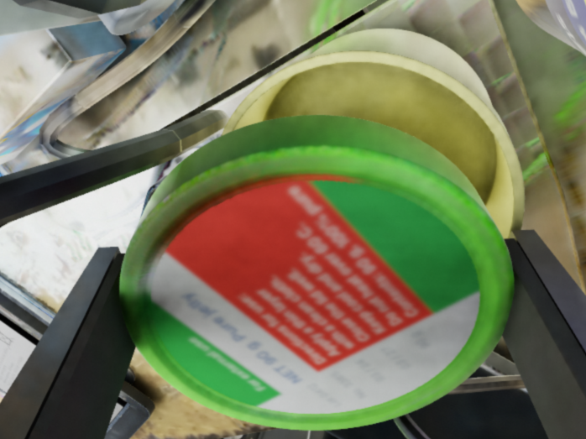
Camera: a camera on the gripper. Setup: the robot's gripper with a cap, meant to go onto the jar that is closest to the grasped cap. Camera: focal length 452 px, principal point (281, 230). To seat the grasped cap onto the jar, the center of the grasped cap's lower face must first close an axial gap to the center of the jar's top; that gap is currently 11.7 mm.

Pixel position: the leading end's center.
(311, 281)
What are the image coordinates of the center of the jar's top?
(352, 214)
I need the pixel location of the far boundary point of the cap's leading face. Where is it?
(272, 384)
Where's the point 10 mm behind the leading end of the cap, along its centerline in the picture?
(312, 317)
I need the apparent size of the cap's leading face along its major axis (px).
358 px
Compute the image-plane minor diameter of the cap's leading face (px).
273 px
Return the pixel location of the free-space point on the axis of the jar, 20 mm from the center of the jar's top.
(334, 266)
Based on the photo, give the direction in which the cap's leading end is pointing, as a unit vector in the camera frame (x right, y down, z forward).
[0.03, -0.58, 0.81]
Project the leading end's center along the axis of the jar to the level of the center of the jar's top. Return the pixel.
(323, 251)
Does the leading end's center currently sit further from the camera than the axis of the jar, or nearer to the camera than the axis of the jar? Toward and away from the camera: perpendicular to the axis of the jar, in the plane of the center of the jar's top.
further
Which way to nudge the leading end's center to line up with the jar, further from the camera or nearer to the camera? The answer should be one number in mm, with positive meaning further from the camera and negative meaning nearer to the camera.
-12
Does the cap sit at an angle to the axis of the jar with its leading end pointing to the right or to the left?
left
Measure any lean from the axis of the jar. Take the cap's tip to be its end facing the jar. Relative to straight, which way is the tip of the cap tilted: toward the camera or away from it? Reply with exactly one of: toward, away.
toward
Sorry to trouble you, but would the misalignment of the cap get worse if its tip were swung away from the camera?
No
